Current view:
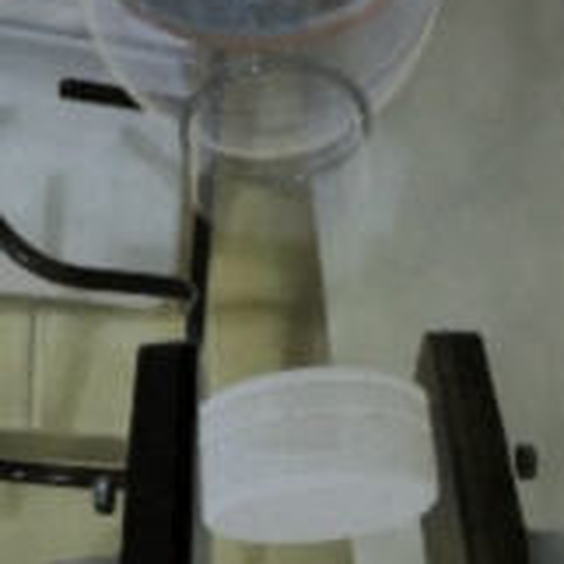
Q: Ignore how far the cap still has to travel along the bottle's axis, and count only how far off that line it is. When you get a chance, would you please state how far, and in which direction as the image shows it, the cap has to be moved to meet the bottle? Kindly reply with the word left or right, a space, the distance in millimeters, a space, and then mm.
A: left 1 mm
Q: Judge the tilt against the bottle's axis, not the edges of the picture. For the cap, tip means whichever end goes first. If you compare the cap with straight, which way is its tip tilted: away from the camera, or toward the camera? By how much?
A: Away from the camera, 4 degrees
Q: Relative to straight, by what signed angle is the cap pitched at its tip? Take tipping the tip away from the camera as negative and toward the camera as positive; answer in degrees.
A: -4°
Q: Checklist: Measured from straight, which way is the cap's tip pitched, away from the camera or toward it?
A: The tip is pitched 4° away from the camera.
